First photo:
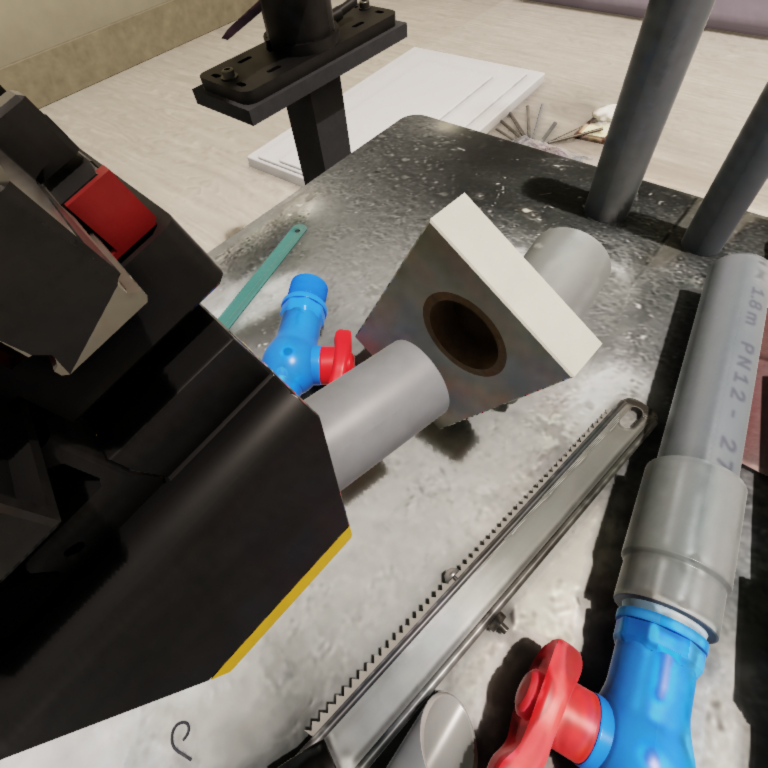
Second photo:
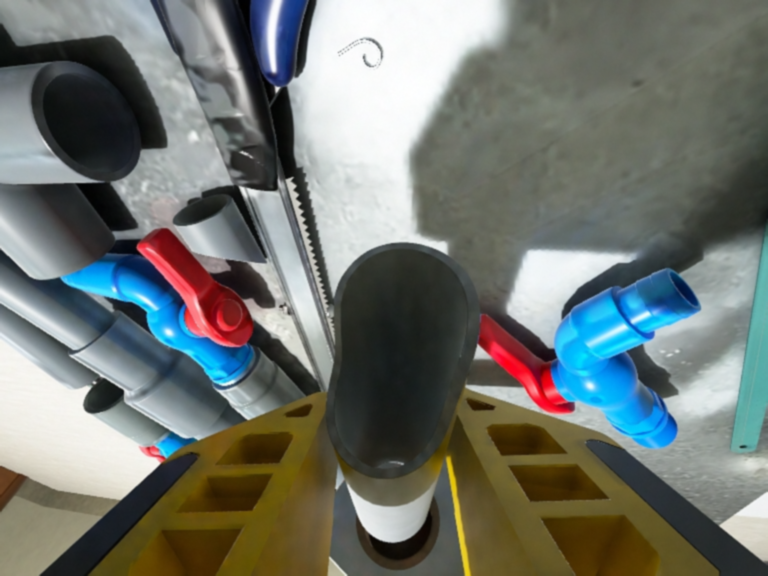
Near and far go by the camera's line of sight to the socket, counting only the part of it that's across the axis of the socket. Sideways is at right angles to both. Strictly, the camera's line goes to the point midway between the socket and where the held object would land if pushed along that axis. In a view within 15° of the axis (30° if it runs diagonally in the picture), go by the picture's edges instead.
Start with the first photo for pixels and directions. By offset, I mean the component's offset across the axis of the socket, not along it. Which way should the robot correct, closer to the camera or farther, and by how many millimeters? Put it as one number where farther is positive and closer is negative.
-1.0 mm
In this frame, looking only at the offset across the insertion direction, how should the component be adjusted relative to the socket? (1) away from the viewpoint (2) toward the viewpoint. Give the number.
2
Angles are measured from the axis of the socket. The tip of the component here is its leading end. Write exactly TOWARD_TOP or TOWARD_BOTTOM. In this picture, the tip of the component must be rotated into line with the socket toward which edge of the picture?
TOWARD_TOP
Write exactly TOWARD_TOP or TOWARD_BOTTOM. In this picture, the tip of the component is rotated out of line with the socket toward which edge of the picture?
TOWARD_BOTTOM
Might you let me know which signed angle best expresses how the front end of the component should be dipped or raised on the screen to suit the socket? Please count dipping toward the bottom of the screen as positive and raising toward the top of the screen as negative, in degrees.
-8°
